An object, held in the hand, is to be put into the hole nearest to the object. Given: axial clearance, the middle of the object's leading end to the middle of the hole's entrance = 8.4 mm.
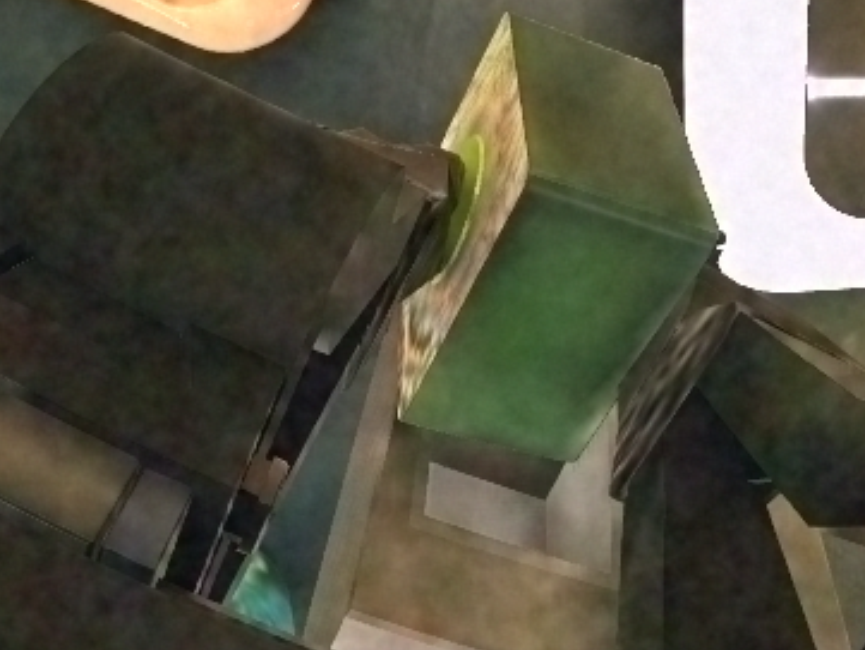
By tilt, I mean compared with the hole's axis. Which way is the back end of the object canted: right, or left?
It's canted right.

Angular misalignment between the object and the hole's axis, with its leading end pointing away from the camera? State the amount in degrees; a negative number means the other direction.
6

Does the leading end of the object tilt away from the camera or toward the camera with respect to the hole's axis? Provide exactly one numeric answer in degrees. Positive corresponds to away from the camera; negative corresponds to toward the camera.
6

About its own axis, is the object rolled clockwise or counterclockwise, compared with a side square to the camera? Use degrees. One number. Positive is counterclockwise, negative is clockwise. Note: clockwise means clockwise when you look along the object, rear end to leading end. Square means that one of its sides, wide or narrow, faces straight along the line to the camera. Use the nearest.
21

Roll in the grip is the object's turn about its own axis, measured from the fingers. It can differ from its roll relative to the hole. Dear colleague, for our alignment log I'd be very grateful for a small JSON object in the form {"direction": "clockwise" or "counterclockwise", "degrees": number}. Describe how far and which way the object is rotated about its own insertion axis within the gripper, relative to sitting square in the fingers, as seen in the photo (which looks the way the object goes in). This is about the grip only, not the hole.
{"direction": "counterclockwise", "degrees": 12}

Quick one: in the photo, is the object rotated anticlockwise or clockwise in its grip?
It's rotated anticlockwise in its grip.

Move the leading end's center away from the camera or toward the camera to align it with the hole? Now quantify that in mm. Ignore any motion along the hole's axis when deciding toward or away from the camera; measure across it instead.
Toward, 4.5 mm

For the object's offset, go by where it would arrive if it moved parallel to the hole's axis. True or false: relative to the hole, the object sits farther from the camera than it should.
True

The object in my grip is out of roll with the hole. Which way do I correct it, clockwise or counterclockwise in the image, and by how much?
Clockwise, by 10°.
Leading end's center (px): (478, 343)
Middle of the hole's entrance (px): (524, 446)
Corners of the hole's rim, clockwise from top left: (452, 337), (606, 391), (613, 575), (420, 514)
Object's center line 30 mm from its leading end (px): (577, 161)
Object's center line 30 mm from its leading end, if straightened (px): (569, 144)
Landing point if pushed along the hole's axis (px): (455, 392)
